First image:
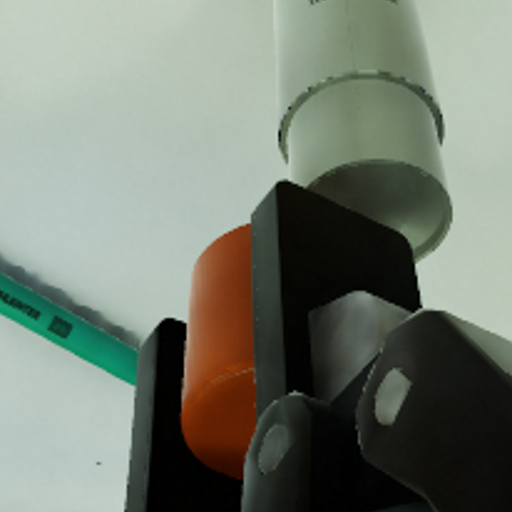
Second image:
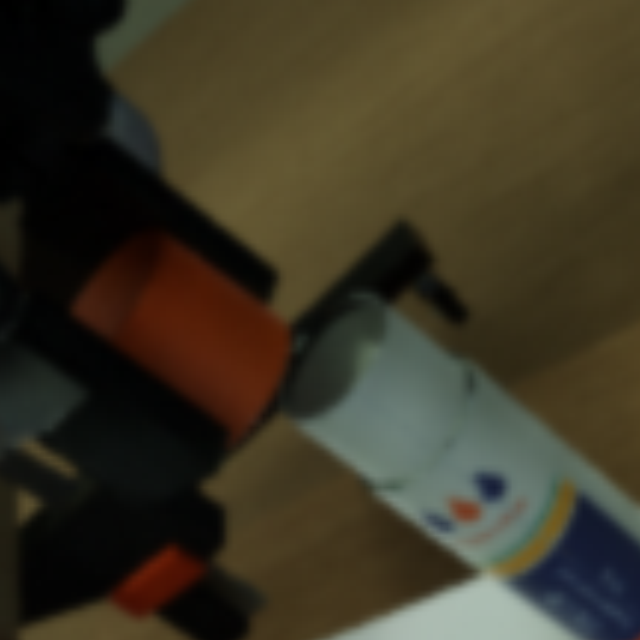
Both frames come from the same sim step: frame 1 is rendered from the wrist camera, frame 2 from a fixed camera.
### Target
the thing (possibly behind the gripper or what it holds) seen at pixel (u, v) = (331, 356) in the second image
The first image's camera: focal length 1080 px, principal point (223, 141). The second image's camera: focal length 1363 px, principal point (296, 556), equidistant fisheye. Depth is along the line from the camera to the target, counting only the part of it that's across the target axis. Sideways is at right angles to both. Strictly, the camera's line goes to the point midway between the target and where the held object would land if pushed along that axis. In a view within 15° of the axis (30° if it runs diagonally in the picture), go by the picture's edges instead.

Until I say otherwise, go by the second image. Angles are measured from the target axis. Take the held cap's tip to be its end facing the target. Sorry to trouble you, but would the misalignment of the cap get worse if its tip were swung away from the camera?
No
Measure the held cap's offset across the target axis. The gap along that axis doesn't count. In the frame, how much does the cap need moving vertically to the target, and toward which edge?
13.6 mm, toward the top edge
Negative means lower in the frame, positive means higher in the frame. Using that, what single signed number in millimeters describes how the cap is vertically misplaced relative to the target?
-13.6 mm
